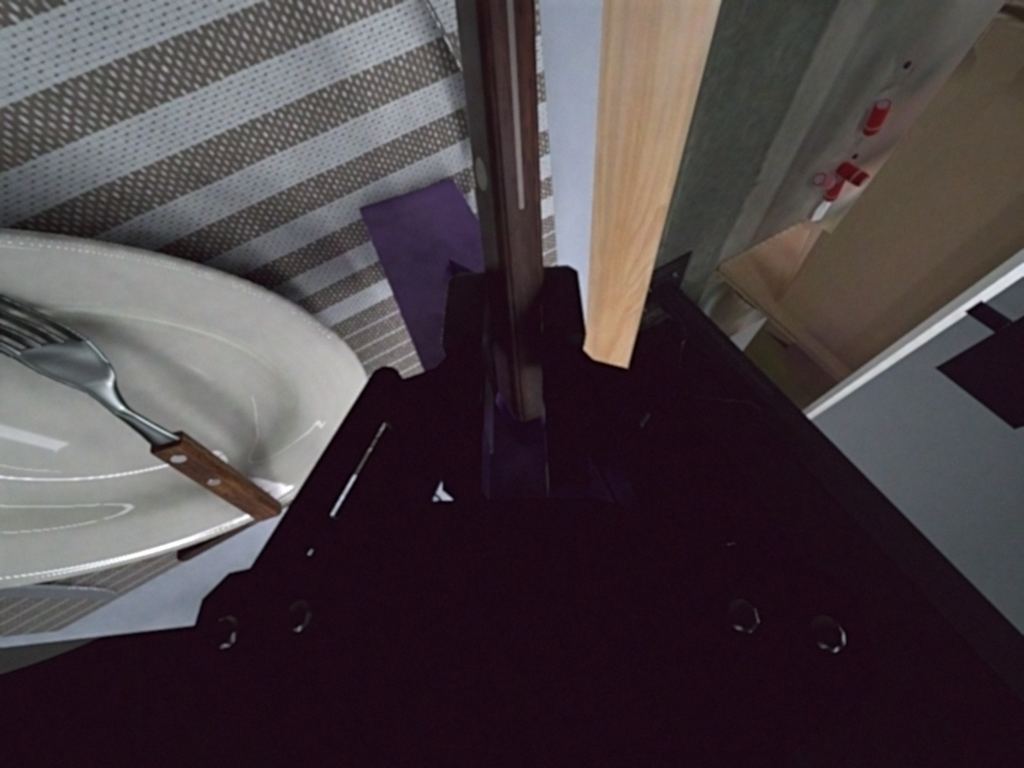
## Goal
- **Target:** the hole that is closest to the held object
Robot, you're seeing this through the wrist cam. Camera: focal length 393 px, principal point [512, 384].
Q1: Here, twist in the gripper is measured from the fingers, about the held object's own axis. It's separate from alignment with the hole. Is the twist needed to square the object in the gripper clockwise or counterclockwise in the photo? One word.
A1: clockwise
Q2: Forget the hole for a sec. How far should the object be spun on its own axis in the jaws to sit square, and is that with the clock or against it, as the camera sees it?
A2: 24 degrees with the clock
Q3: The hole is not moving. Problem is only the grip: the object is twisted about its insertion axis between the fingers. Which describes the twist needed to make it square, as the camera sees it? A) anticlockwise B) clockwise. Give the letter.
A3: B
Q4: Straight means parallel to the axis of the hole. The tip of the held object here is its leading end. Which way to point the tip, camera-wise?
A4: Away from the camera.
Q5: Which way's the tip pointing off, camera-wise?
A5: Toward the camera.
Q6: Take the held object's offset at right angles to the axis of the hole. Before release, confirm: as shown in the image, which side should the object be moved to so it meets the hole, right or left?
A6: Right
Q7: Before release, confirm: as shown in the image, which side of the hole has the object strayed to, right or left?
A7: Left
